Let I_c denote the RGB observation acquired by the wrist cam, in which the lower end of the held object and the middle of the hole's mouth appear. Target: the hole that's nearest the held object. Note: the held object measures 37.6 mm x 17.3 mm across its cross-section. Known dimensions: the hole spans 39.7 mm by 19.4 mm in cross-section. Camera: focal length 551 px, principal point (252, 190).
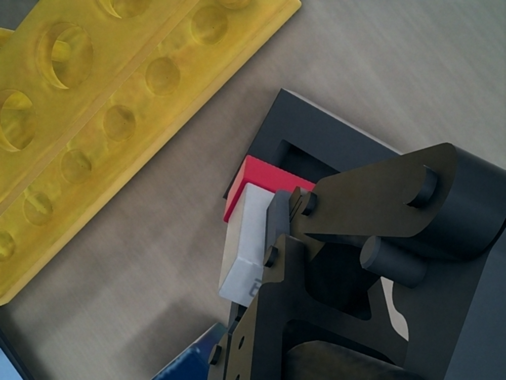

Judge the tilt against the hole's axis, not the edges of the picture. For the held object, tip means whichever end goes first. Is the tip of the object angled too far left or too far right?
Too far left

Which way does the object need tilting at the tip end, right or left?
Right

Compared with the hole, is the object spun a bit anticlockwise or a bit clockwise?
anticlockwise

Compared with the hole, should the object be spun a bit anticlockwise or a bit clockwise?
clockwise

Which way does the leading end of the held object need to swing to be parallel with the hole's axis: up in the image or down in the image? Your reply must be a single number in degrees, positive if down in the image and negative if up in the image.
18.3

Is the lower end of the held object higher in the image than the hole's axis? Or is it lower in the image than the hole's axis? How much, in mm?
Lower, 2 mm

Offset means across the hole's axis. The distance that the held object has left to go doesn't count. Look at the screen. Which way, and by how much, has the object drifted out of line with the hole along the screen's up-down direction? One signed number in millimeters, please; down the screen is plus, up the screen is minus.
+2 mm

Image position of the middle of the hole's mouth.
(312, 183)

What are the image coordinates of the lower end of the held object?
(284, 195)

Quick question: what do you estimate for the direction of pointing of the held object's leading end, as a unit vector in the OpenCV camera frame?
[0.04, -0.41, 0.91]

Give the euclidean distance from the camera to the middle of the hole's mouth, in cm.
22.4 cm

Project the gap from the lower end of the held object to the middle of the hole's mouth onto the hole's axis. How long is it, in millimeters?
Hard to tell when looking along the axis: probably 9 to 33 mm. A side view would help.

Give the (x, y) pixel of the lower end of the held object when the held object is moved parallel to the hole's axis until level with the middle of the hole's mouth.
(299, 187)

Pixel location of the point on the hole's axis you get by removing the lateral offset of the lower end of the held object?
(299, 190)
